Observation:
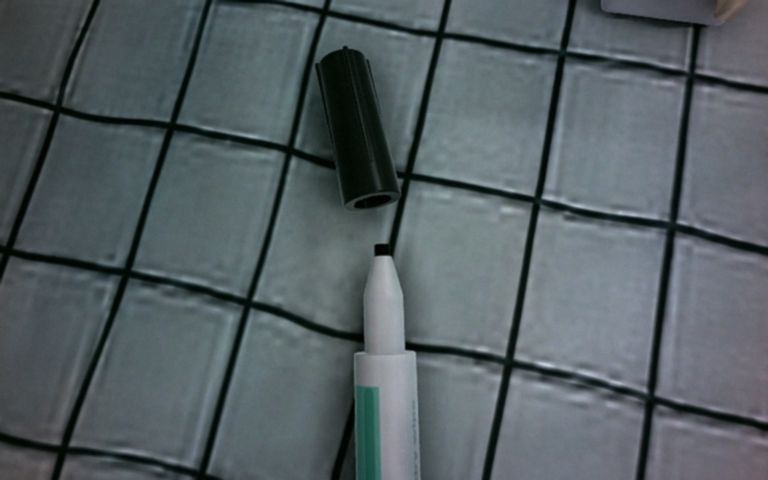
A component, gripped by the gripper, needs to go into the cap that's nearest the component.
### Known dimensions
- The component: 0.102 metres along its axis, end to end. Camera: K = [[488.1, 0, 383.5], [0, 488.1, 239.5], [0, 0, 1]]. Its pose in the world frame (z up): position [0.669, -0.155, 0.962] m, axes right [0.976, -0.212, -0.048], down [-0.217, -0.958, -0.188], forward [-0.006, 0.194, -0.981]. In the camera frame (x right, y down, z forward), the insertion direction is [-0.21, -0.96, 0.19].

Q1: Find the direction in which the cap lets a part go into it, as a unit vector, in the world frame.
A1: [0.00, 1.00, 0.00]
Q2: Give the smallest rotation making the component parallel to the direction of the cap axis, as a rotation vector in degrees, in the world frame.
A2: [-2, 0, 11]
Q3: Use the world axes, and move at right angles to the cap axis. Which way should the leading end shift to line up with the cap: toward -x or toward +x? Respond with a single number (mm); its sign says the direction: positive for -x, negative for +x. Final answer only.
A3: 0.0
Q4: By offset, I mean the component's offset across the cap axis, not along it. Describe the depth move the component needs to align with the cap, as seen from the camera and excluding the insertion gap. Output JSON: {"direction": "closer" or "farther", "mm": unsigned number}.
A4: {"direction": "farther", "mm": 1.7}
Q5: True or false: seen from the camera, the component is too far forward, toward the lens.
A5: True
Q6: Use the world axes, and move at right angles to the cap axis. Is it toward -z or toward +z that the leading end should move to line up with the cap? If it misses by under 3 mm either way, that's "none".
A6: none
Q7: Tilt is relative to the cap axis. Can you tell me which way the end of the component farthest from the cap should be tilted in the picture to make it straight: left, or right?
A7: Right
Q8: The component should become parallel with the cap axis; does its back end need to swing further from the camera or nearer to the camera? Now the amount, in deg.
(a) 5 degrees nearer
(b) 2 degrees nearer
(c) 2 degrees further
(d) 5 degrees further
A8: b
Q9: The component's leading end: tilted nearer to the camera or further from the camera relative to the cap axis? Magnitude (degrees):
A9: Nearer, 2 degrees
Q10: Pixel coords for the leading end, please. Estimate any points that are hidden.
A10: [381, 244]
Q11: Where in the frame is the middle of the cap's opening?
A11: [372, 201]
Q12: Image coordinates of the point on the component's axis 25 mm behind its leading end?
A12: [384, 343]
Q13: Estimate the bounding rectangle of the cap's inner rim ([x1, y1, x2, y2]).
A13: [353, 195, 391, 208]
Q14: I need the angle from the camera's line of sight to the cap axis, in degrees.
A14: 74 degrees
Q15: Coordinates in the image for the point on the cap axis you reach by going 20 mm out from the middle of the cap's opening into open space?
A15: [388, 274]
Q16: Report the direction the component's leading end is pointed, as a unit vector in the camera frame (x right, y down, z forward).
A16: [-0.03, -0.99, 0.16]
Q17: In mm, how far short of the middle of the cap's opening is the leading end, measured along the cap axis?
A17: 12.2 mm
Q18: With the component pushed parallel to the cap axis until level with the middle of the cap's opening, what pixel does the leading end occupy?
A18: [372, 200]
